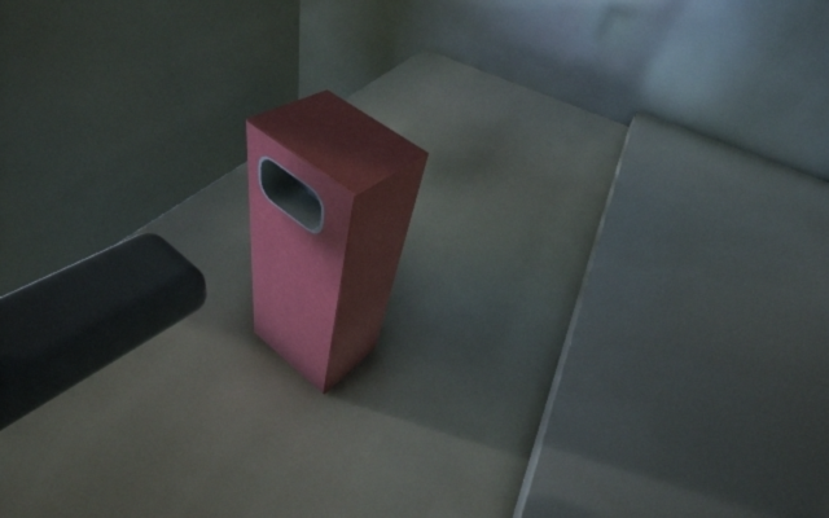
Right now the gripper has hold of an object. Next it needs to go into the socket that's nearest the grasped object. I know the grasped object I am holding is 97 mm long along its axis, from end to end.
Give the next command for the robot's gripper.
Shift the object 3.1 mm toward the top of the picture and 6.7 mm to the near side. Then slide it straight in.
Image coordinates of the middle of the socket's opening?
(290,195)
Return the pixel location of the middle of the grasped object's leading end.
(185,263)
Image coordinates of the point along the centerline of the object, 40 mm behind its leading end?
(7,357)
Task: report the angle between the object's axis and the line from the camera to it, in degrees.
70.7 deg
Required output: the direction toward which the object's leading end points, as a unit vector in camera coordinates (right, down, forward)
[0.60, -0.47, 0.65]
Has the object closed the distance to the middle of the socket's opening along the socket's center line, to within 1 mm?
no
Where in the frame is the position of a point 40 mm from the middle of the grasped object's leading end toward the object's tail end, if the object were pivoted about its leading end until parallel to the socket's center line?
(8,359)
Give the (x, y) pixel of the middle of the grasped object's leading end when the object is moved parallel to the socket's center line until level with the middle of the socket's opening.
(284,210)
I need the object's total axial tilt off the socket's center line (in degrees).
0.7 deg
